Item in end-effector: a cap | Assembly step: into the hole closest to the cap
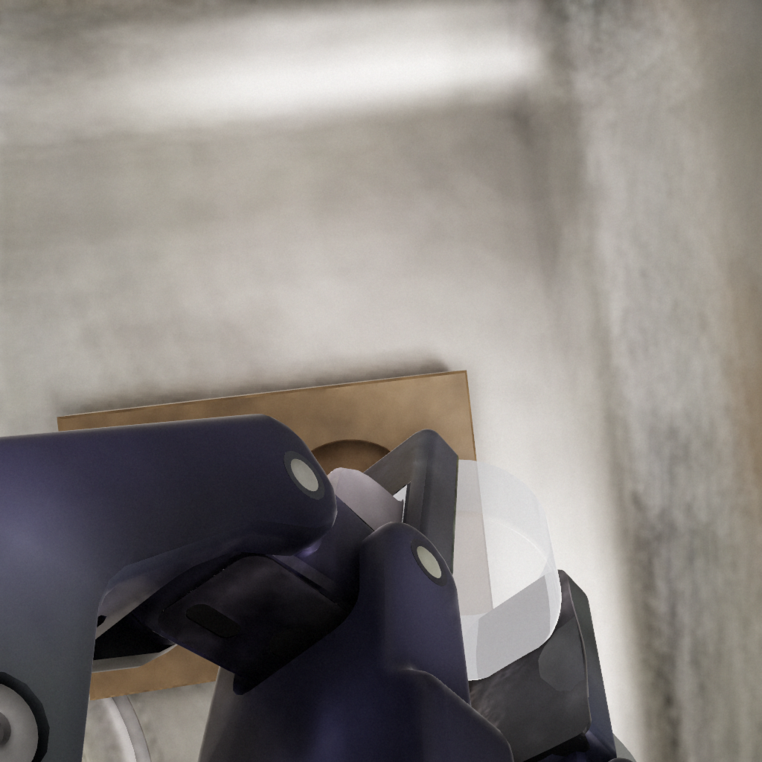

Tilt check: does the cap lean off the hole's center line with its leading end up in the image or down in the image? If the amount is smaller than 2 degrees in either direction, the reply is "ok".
Up
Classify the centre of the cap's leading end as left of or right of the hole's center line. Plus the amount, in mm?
15.5 mm right
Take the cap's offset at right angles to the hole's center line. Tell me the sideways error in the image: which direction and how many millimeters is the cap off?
Right, 15.5 mm
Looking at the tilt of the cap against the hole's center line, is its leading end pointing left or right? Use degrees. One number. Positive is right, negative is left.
+12
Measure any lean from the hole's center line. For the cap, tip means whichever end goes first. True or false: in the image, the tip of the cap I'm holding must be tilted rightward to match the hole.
False
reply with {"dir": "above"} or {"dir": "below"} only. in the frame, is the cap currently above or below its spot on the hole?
{"dir": "above"}
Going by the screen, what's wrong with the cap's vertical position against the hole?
It's high
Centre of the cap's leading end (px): [460, 540]
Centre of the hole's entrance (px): [350, 516]
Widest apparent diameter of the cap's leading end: 178 px
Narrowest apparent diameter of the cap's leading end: 155 px
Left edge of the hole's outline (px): [273, 517]
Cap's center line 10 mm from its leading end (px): [460, 572]
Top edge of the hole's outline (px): [350, 439]
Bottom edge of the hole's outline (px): [350, 592]
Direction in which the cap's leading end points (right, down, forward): [0.09, -0.34, 0.94]
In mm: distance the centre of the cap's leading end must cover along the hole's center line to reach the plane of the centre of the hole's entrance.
Unclear when looking along the axis: probably 26 to 45 mm. A look from the side would settle it.
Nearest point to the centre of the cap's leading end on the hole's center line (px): [368, 546]
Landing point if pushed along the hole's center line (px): [426, 511]
